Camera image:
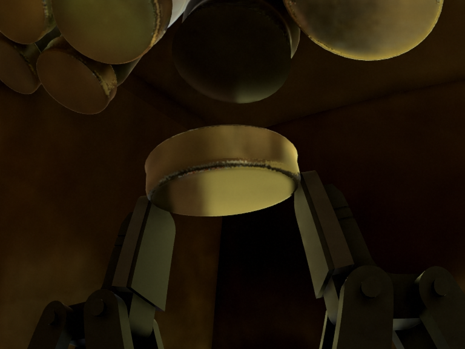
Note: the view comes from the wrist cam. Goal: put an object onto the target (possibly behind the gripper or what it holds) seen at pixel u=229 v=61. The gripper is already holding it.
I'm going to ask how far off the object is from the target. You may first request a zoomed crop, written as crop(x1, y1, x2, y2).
crop(100, 0, 390, 290)
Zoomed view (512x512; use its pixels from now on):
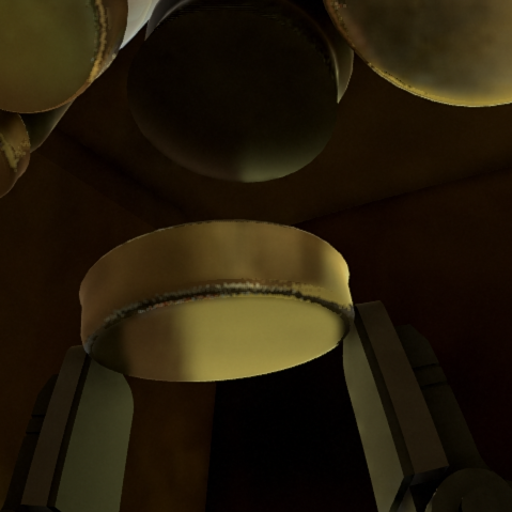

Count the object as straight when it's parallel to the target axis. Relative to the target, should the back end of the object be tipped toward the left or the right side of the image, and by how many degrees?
Toward the left side, 16 degrees

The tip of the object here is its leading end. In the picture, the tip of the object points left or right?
left

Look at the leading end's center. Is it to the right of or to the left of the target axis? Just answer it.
Right

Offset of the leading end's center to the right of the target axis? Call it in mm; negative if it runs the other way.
7.3

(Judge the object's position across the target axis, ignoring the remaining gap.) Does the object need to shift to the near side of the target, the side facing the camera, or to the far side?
near

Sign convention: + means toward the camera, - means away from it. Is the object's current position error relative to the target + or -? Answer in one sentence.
The error is -.

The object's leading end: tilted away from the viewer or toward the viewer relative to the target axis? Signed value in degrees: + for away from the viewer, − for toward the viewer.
0

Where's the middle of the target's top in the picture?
[228, 107]

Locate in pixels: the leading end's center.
[215, 297]

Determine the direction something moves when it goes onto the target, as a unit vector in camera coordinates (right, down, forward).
[0.18, -0.88, 0.45]

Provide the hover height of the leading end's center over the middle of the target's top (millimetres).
32.3 mm

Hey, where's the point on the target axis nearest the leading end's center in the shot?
[188, 230]

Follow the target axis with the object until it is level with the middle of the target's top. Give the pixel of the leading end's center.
[243, 179]

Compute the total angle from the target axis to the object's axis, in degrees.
16°
